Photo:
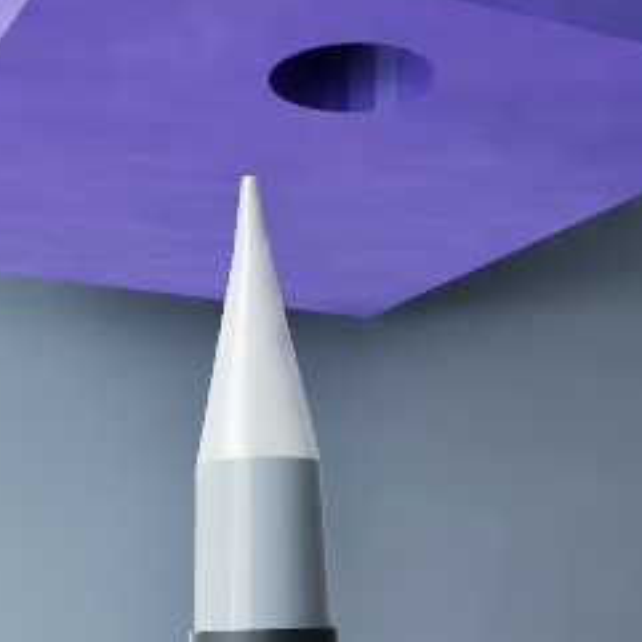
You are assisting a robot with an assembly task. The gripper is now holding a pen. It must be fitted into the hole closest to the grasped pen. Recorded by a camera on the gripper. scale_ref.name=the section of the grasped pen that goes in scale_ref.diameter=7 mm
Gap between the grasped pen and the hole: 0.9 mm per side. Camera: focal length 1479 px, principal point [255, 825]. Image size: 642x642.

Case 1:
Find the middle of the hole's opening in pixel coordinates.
[352, 79]

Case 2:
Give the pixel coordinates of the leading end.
[249, 178]

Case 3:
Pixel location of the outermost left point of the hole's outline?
[267, 80]

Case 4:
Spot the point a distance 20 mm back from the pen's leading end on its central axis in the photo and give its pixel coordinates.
[261, 557]

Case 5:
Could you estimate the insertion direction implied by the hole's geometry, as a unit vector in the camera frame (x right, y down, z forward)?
[0.00, -1.00, -0.09]

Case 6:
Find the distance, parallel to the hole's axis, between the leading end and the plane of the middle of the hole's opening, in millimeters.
5.0 mm

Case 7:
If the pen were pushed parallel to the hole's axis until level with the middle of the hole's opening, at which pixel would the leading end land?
[249, 80]

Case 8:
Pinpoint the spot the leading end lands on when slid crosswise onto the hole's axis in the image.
[352, 177]

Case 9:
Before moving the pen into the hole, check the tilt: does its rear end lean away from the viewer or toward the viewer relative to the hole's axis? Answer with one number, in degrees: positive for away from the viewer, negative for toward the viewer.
1

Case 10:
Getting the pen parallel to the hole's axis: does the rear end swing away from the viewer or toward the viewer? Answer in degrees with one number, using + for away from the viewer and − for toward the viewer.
-1

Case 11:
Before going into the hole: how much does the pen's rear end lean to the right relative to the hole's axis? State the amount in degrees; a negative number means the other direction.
2
